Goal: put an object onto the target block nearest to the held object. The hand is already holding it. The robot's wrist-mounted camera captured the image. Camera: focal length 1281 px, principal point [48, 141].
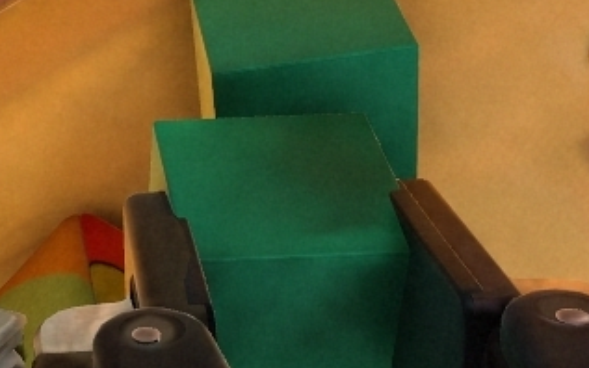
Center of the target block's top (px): [318, 144]
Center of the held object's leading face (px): [249, 199]
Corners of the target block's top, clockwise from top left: [210, 72], [421, 43], [418, 210], [225, 235]
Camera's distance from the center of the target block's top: 19.2 cm
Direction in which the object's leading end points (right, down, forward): [-0.07, -0.58, 0.81]
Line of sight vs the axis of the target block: 36 degrees
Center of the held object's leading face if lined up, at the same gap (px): [330, 177]
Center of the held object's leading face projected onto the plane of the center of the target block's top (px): [241, 165]
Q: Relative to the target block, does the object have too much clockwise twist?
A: Yes.
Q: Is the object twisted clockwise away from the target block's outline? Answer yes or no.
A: Yes
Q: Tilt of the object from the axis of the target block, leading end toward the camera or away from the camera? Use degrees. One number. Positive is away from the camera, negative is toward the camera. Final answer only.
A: -2
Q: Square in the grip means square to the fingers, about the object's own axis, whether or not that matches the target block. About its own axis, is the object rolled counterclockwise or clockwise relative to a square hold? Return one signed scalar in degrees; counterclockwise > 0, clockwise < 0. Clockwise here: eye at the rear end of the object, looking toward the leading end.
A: -2
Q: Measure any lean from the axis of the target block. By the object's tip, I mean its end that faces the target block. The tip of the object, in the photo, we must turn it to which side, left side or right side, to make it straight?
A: right
